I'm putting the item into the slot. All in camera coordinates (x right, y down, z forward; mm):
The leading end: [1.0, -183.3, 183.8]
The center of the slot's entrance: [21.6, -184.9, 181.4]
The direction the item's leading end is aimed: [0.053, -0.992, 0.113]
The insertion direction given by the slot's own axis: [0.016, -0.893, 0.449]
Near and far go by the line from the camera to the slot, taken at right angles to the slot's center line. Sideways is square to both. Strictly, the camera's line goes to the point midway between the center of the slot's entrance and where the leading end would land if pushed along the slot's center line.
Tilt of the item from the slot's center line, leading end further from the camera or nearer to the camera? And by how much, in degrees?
20° nearer
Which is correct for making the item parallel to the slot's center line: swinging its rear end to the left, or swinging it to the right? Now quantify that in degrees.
4° right
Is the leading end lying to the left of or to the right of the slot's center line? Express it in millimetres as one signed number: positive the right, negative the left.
-20.8
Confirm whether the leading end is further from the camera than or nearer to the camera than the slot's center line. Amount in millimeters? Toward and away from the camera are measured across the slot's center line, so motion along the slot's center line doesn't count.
0.9 mm further
